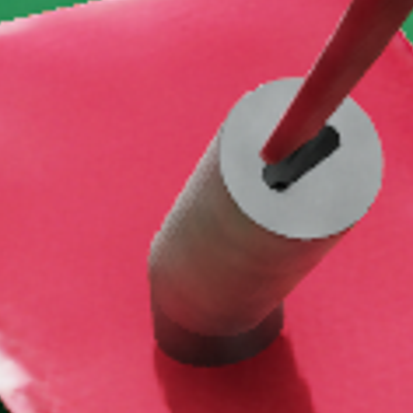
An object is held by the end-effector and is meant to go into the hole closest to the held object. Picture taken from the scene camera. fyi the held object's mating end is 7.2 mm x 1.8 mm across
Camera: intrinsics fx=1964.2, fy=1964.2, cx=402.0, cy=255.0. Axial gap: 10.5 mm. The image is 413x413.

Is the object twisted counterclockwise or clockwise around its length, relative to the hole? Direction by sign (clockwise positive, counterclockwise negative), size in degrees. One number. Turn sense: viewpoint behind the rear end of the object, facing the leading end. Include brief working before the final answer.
Across its leading end, its midline runs from (279, 136) to (293, 153)
Matched to the hole, that would run from (279, 136) to (293, 153)
So it's rolled about 0°
So: 0
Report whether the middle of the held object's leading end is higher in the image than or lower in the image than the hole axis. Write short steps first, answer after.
Leading end at (286, 144), hole at (302, 157)
Gap along the axis ≈ 10.5 mm
Pushed straight in, it lands at (260, 180)
Its miss has a component of 26.3 px toward the bottom of the picture
Scale that way ≈ 11.22 px/mm
Offset = 26.3 / 11.22 = 2.3 mm
So: Lower
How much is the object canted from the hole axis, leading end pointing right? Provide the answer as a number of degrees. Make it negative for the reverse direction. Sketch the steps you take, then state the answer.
Leading end at (286, 144)
30 mm back along its center line: (379, 15)
If it were straight, that would be at (381, 13)
The difference has a component of 2.9 px left
At about 14.77 px/mm, that's 2.9 / 14.77 = 0.2 mm
Its rear end leans asin(0.2 / 30) = 0° that way
So: 0
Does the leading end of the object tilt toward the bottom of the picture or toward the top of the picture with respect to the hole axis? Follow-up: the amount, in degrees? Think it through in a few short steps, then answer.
Leading end at (286, 144)
30 mm back along its center line: (379, 15)
If it were straight, that would be at (381, 13)
The difference has a component of 2.2 px toward the bottom of the picture
At about 14.28 px/mm, that's 2.2 / 14.28 = 0.2 mm
Its rear end leans asin(0.2 / 30) = 0° that way
So: 0 degrees
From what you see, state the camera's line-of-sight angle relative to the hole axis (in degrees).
21
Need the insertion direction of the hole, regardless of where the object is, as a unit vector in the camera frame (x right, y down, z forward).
[-0.26, 0.24, 0.94]
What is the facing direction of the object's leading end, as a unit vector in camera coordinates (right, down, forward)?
[-0.26, 0.23, 0.94]
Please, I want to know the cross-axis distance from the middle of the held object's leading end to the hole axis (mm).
4.3
